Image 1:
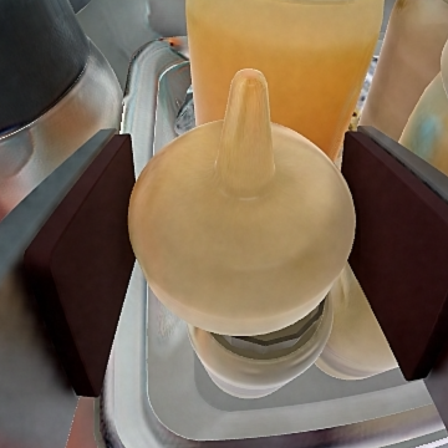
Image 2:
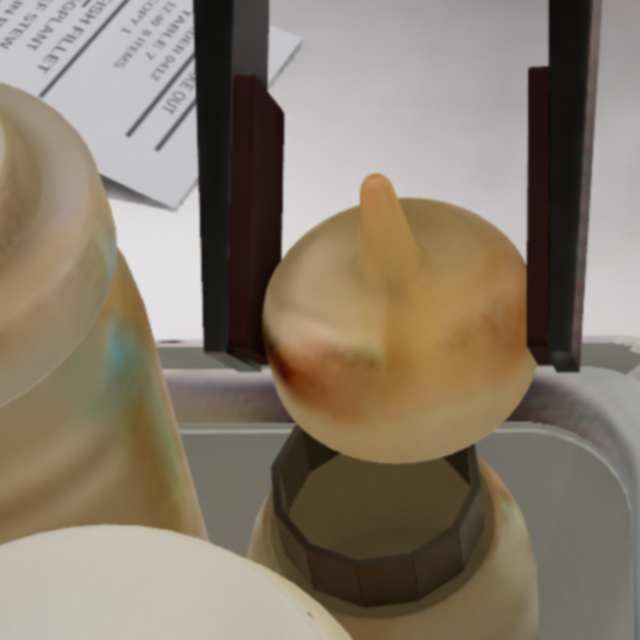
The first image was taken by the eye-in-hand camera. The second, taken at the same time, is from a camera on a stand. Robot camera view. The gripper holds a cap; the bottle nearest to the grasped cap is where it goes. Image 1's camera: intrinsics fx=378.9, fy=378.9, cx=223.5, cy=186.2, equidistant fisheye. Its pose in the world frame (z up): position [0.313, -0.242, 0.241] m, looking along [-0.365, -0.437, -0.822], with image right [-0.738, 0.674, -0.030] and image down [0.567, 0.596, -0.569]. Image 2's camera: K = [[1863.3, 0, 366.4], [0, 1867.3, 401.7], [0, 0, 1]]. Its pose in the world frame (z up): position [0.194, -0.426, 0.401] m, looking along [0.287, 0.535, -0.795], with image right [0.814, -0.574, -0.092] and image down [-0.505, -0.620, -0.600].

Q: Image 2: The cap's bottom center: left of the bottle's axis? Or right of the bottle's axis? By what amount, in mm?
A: 7.7 mm right

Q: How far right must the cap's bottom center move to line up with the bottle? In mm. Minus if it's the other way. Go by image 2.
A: -7.7

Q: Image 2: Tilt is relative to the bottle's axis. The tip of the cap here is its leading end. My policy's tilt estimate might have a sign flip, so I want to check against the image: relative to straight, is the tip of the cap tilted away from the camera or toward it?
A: The tip is tilted away from the camera.

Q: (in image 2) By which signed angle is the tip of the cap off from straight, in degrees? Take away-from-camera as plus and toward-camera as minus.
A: +2°

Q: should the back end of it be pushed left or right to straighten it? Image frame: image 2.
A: right
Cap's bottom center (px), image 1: (240, 238)
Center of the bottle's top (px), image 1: (265, 283)
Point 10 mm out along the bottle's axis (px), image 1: (268, 270)
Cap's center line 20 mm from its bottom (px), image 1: (244, 179)
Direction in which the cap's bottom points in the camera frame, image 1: [0.01, 0.60, 0.80]
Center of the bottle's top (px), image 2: (375, 476)
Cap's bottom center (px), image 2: (405, 354)
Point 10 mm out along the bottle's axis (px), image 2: (369, 442)
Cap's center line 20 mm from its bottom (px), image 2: (391, 275)
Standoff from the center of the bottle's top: 32.2 mm
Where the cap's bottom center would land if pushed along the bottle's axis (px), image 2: (419, 470)
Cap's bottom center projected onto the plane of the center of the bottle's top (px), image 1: (239, 289)
